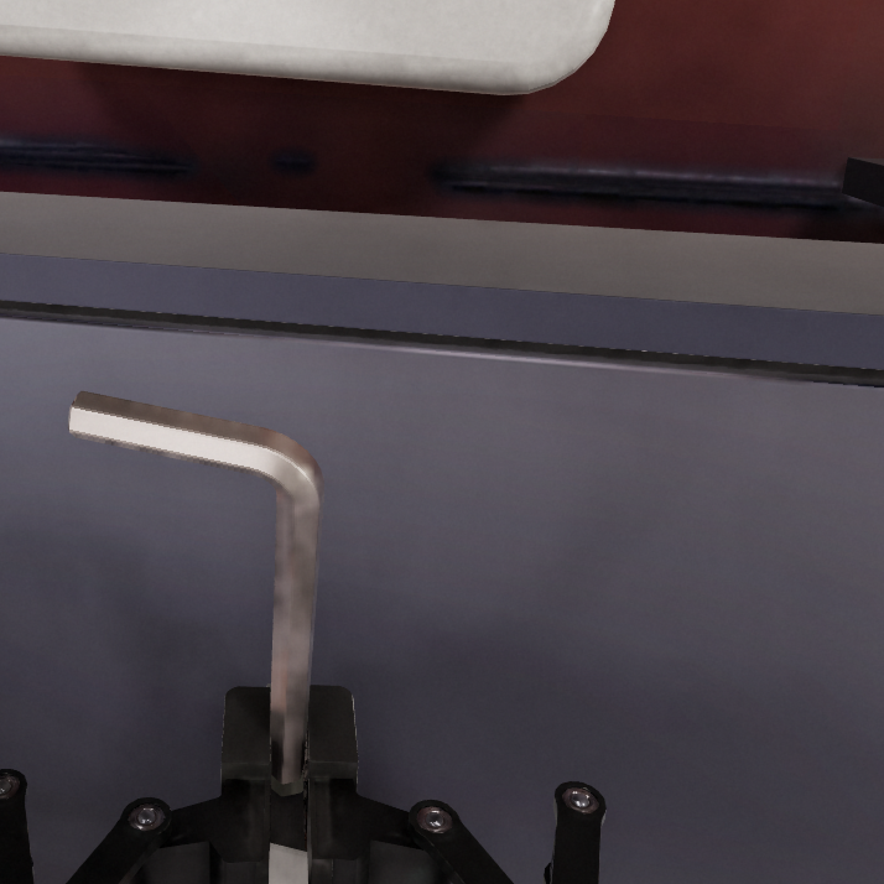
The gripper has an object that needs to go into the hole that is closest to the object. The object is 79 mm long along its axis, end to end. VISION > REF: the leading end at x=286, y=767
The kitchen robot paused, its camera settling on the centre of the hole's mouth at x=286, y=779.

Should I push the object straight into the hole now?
No. Tilt the object's back end 14 deg away from the viewer, pivoting on its leading end. Move the object 5.3 mm away from the viewer. Then slide it straight in.
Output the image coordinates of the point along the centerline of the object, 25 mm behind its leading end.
x=290, y=688
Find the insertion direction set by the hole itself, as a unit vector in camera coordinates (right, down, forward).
[-0.01, 0.90, 0.44]
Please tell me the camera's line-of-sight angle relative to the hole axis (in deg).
40
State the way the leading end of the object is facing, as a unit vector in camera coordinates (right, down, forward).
[-0.01, 0.77, 0.64]
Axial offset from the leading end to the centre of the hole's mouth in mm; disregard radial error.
9.2 mm
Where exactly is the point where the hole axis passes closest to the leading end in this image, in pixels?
x=287, y=742
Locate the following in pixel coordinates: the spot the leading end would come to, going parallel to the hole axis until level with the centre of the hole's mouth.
x=285, y=805
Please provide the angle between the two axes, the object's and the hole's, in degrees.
14
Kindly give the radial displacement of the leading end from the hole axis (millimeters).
5.3
